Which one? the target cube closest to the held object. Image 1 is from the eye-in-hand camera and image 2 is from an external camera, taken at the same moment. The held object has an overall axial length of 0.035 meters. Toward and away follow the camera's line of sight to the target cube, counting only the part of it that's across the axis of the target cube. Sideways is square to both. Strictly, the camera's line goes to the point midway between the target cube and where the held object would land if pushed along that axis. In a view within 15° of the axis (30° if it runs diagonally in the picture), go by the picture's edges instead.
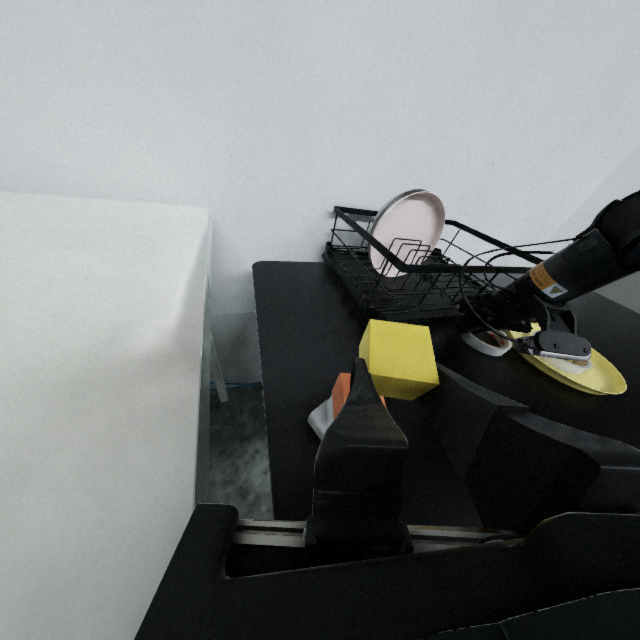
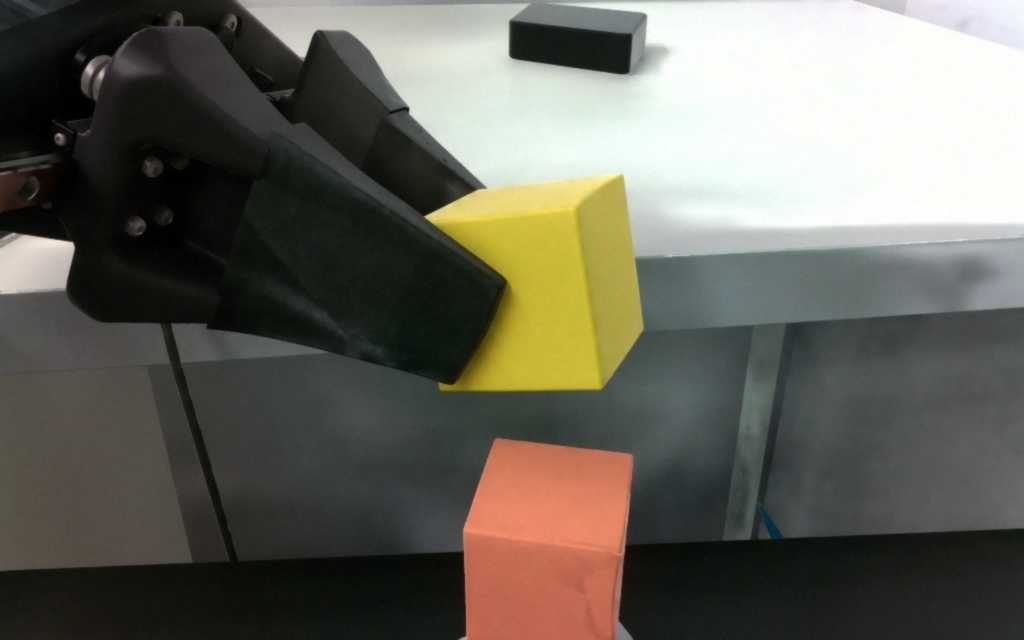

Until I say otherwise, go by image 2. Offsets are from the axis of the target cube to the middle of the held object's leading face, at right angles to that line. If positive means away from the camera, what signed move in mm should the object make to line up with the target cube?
+1.8 mm

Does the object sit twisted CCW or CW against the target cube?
It sits twisted 10° CW.

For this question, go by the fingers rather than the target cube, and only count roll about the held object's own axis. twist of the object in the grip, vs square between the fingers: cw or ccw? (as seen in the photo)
cw

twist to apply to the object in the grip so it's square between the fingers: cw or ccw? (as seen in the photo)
ccw

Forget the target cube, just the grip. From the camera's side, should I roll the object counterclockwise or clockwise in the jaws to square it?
counterclockwise

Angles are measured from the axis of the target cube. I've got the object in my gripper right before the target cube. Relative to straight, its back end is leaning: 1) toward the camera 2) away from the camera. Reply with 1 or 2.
2

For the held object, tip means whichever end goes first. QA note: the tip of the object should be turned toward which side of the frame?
Left

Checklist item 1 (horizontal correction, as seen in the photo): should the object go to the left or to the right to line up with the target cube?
Right
